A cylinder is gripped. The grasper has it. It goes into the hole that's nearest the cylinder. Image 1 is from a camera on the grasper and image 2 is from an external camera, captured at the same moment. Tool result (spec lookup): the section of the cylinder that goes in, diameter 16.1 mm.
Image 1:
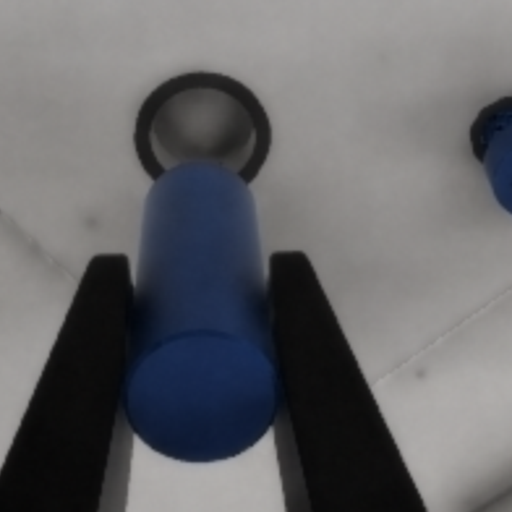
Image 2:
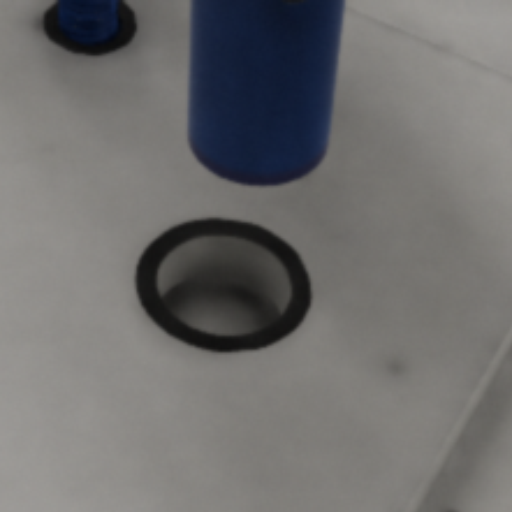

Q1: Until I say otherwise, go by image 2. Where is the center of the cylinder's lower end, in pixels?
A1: (258, 138)
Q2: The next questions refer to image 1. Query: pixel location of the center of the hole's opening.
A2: (202, 137)
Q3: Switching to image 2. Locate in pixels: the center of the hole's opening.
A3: (224, 283)
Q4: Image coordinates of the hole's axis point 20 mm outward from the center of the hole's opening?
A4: (240, 168)
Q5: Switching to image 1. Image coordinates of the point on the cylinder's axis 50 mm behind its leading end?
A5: (205, 398)
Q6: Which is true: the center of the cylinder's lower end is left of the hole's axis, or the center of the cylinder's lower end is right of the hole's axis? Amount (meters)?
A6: left, 0.0002 m
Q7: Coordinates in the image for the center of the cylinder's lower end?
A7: (199, 213)
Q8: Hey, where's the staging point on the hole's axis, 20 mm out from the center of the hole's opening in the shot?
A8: (201, 189)
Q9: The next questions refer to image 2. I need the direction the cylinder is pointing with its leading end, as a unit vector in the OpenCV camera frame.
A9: [-0.05, 0.60, 0.80]
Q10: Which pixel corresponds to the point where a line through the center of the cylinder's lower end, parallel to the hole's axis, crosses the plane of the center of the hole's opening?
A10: (236, 281)
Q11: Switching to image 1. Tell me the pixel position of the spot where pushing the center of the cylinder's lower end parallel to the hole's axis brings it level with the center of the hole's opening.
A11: (201, 146)
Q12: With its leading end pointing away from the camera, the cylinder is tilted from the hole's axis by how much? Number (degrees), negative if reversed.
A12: 3
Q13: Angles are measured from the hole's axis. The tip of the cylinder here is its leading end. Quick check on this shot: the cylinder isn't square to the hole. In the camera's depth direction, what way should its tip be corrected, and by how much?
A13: Toward the camera, 3°
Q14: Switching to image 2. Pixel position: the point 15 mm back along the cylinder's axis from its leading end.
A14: (264, 35)
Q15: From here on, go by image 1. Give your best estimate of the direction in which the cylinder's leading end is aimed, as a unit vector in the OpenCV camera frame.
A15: [-0.09, -0.41, 0.91]
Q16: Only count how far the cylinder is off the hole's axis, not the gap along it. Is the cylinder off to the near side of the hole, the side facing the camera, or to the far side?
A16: far
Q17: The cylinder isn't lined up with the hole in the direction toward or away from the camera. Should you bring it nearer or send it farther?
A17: Nearer
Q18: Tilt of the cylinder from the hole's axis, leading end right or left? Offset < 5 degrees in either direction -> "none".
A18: none
